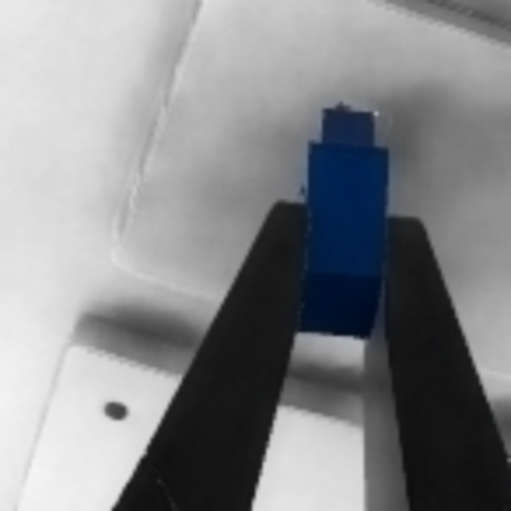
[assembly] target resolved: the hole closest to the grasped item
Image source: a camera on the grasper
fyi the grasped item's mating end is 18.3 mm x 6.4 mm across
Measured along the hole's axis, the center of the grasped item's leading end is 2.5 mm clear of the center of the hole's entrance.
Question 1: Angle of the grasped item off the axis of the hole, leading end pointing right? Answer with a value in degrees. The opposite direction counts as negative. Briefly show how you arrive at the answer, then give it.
Leading end at (341,168)
20 mm back along its center line: (338,269)
If it were straight, that would be at (349,245)
The difference has a component of 13.5 px left
At about 8.86 px/mm, that's 13.5 / 8.86 = 1.5 mm
Its back end leans asin(1.5 / 20) = 4° that way, so its leading end points right
Answer: 4
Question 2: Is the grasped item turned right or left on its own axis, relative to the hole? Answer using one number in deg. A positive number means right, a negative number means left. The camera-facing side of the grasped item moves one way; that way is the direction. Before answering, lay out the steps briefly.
Across its leading end, its midline runs from (316,166) to (365,170)
Matched to the hole, that would run from (317,161) to (364,175)
So it's rolled about 15° left
Answer: -15
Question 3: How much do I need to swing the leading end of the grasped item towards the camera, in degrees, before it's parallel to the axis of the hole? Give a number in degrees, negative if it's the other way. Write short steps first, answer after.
If it were straight, the grasped item would be seen about 26° from end-on
It's seen about 36° from end-on
Its back end leans 36 - 26 = 10° farther from the camera, so its leading end points closer to the camera
Answer: -10
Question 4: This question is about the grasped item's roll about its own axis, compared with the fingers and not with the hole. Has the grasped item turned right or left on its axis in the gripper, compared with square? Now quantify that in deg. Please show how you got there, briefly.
Across its leading end, its midline runs from (316,166) to (365,170)
Square in the fingers, that would run from (316,165) to (365,171)
So it's rolled about 2° left
Answer: Left, 2°
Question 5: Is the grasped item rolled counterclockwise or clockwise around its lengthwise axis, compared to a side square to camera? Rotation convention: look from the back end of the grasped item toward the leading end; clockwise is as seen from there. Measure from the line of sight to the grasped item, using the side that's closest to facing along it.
Clockwise
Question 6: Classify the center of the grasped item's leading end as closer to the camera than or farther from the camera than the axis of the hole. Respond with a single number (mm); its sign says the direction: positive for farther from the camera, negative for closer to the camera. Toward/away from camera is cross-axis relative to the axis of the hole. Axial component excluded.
-2.0
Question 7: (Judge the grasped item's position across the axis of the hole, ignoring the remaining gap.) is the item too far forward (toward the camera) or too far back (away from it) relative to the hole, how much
too far forward, 2.0 mm
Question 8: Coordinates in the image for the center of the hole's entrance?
(338,173)
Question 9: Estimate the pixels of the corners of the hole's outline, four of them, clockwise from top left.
(338,101), (392,119), (339,240), (287,224)
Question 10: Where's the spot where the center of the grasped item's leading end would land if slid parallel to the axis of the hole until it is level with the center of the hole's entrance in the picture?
(340,160)
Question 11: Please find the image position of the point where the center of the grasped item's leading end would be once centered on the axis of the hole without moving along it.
(339,181)
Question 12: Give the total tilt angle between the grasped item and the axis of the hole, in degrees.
10°
